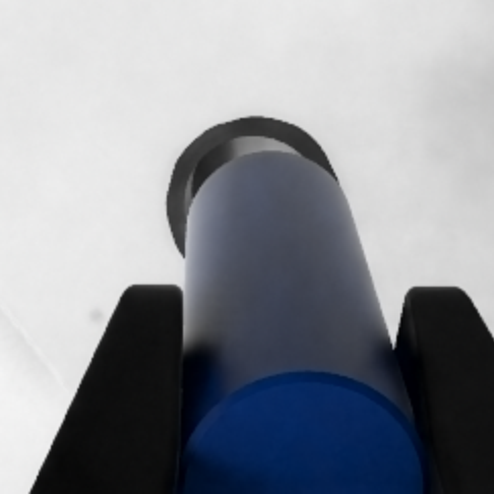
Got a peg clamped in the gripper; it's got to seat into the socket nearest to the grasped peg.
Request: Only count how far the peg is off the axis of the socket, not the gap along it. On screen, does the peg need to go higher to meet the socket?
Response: No
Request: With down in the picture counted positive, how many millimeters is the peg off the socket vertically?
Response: -5.8 mm
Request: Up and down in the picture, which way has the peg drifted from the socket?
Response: Up
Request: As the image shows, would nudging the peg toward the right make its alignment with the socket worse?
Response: Yes
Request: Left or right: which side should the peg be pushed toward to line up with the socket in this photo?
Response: left
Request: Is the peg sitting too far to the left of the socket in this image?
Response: No
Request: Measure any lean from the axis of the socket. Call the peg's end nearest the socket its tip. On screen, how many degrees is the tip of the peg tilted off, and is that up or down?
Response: 5°, up
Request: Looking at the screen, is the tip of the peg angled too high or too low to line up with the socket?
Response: Too high
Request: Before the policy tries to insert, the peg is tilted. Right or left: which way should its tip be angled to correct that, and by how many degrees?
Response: Right, 7 degrees
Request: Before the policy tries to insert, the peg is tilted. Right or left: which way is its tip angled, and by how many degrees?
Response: Left, 7 degrees
